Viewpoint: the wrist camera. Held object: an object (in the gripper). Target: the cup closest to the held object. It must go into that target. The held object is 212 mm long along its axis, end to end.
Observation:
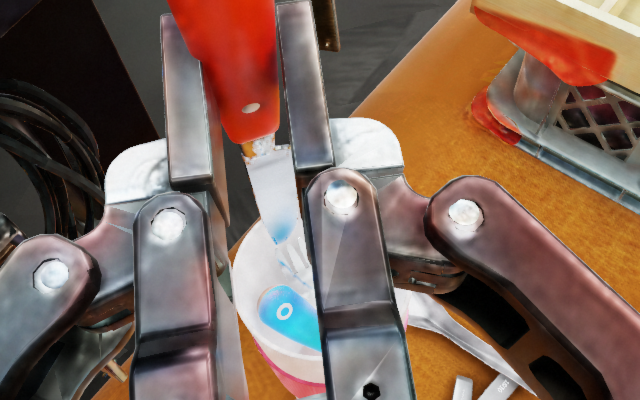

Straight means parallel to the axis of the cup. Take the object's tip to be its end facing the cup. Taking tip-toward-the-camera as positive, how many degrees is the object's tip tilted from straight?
-17 degrees
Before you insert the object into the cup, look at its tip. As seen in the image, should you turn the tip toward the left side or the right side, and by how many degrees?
The right side, 2 degrees
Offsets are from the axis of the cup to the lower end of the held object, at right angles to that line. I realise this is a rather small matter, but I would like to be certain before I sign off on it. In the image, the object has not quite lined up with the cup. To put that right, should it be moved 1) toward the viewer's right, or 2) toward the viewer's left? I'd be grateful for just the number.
1
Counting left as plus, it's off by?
15 mm
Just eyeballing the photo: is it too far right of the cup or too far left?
It's too far left.
